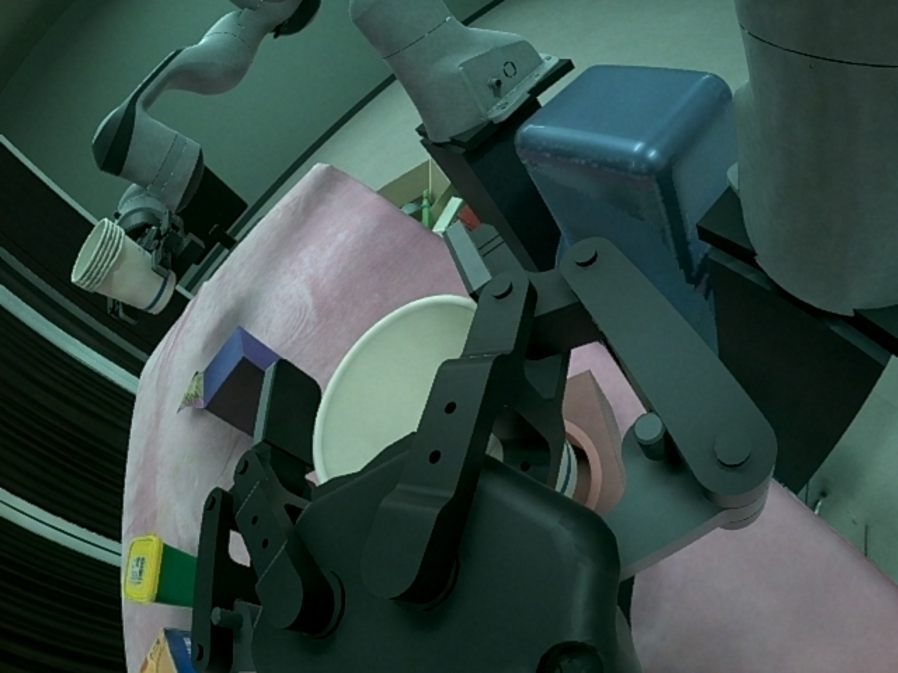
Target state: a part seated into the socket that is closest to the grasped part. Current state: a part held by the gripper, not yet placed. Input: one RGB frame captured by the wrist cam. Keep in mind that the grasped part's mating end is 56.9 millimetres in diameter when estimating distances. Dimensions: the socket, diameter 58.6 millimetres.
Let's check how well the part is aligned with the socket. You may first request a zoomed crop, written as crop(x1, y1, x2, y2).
crop(340, 370, 640, 670)
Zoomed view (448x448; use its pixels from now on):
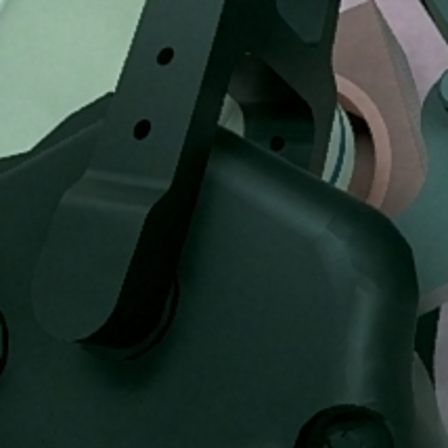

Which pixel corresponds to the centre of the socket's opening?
[284, 167]

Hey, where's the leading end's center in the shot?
[270, 161]

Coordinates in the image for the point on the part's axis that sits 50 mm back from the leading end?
[178, 103]

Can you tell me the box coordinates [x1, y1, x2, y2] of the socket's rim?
[202, 81, 375, 259]

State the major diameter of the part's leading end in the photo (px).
177 px

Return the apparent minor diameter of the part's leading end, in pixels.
151 px

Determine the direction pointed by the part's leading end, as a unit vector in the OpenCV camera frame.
[0.55, 0.52, 0.65]

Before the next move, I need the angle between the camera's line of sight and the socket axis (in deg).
27°

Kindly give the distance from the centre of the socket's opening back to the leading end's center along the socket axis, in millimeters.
14.6 mm

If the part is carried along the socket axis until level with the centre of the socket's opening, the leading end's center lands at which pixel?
[289, 173]

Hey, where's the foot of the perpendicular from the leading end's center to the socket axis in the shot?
[265, 155]

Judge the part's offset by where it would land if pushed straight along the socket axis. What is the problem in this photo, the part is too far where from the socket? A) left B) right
B

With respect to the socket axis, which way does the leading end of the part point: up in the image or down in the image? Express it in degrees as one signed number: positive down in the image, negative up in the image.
1

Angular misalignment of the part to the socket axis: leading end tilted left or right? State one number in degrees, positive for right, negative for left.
1

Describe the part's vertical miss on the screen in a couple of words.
Too far down
